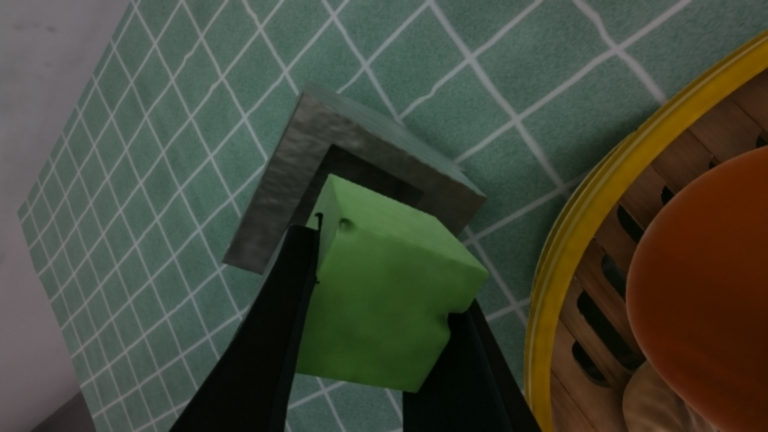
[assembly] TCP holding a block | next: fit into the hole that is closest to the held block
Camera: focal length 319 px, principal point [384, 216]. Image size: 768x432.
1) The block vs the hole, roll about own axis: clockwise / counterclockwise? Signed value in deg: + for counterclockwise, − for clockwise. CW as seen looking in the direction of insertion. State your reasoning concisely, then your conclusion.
Across its leading end, its midline runs from [303, 229] to [410, 265]
Matched to the hole, that would run from [305, 226] to [408, 268]
So it's rolled about 4° counterclockwise
Final answer: 4

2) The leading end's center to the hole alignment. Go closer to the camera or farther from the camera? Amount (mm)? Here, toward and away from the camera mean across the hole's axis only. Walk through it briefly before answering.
Leading end at [360, 248], hole at [354, 213]
Gap along the axis ≈ 23.6 mm
Pushed straight in, it lands at [352, 209]
Its miss has a component of 4.2 px closer to the camera
Scale that way ≈ 2.47 px/mm
Offset = 4.2 / 2.47 = 1.7 mm
Final answer: Farther, 1.7 mm

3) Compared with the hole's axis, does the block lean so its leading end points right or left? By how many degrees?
Left, 5°

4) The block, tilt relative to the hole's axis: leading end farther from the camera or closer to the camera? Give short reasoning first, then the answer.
If it were straight, the block would be seen about 36° from end-on
It's seen about 29° from end-on
Its back end leans 36 - 29 = 7° closer to the camera, so its leading end points farther from the camera
Final answer: Farther

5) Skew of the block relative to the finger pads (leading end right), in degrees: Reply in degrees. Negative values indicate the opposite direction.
-1

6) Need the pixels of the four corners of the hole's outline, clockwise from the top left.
[331, 142], [426, 192], [372, 268], [281, 234]

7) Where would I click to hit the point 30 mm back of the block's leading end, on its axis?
[386, 316]
